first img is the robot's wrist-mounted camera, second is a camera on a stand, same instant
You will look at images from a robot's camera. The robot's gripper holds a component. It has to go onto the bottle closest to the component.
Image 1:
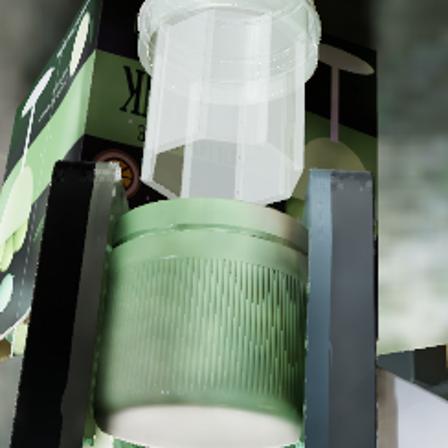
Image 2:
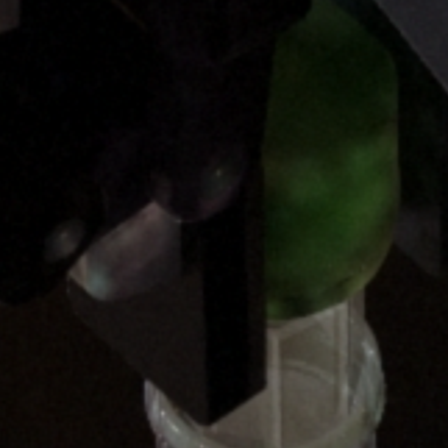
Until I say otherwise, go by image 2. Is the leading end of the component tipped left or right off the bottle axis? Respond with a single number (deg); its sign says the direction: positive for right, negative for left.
-0.5

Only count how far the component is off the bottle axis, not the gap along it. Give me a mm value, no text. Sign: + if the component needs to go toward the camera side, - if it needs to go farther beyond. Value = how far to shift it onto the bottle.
-2

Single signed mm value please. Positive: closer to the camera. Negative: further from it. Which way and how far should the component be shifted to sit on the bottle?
-2
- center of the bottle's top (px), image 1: [220, 174]
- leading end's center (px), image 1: [212, 241]
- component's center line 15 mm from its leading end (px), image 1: [205, 362]
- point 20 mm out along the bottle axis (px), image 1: [211, 328]
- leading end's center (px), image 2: [268, 221]
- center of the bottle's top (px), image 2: [261, 259]
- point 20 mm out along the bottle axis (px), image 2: [258, 133]
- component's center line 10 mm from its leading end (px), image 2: [268, 159]
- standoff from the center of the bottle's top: 8 mm
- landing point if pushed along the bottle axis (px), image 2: [269, 273]
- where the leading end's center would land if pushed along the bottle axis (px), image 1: [216, 181]
